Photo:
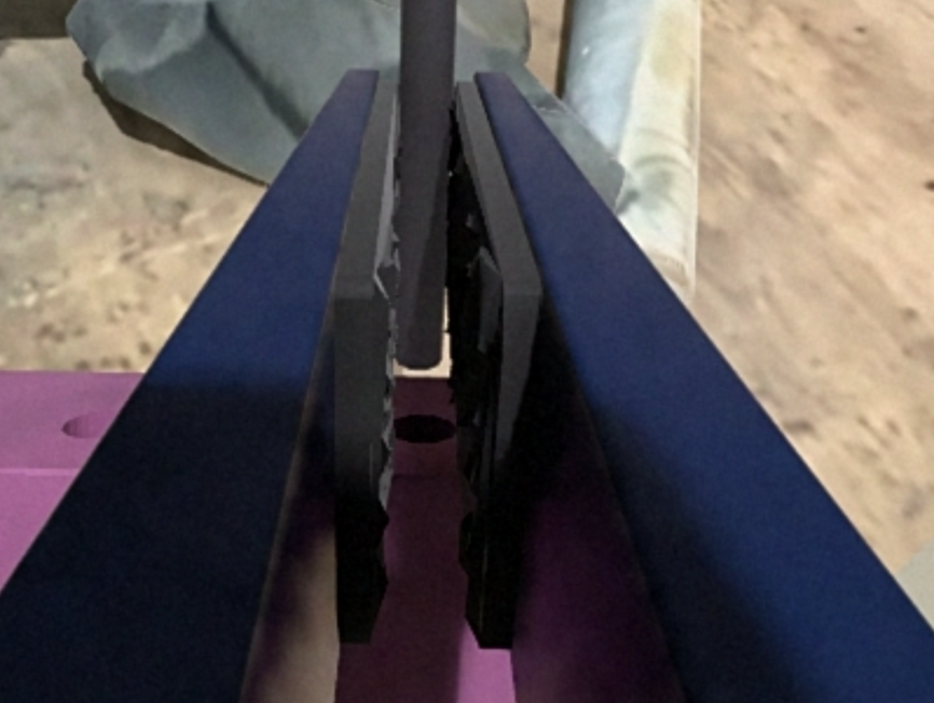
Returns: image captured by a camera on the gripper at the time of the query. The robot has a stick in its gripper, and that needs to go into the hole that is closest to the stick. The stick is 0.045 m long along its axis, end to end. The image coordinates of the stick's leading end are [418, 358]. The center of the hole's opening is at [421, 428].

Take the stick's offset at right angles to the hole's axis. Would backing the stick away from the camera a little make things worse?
No
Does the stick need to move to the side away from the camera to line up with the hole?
Yes
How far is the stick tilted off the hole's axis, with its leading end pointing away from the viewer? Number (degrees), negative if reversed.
13
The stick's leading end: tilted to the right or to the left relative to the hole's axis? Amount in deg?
Left, 1°
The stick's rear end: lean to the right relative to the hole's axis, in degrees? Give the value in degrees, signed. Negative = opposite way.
1
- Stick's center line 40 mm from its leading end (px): [428, 26]
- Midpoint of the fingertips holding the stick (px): [423, 185]
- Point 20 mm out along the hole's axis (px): [423, 275]
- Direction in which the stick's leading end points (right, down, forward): [-0.01, 0.95, 0.31]
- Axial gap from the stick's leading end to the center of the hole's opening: 11 mm
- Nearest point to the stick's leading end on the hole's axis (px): [422, 348]
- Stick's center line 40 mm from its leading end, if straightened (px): [421, 25]
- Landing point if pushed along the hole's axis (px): [417, 441]
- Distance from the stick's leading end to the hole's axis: 4 mm
